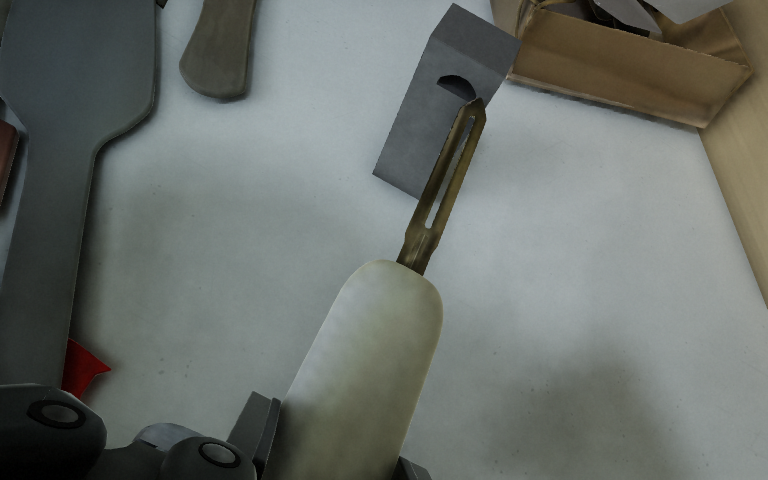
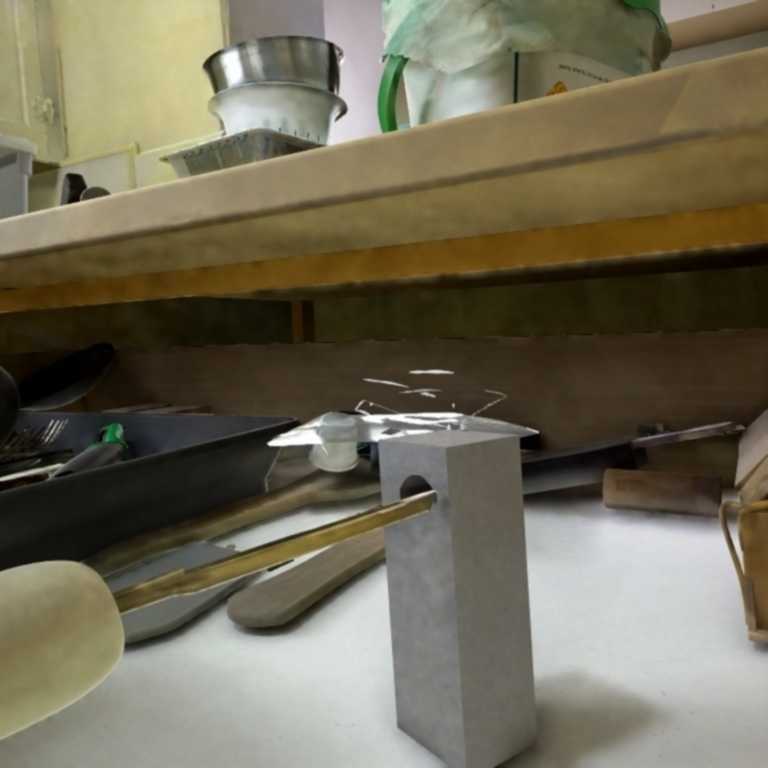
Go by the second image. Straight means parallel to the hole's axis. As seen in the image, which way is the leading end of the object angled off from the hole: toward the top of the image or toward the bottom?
top
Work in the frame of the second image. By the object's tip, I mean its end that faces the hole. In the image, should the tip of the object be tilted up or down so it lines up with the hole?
down
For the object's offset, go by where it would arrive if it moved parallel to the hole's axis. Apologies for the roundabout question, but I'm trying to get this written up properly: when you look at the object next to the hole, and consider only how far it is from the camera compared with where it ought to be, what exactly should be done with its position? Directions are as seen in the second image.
Move it farther from the camera
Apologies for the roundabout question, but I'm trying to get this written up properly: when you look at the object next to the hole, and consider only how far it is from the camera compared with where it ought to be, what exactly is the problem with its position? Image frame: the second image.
It's too close to the camera
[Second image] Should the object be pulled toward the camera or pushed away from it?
pushed
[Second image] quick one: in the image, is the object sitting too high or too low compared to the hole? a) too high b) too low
b
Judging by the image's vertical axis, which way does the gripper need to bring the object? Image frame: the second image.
Up
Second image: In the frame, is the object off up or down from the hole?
down
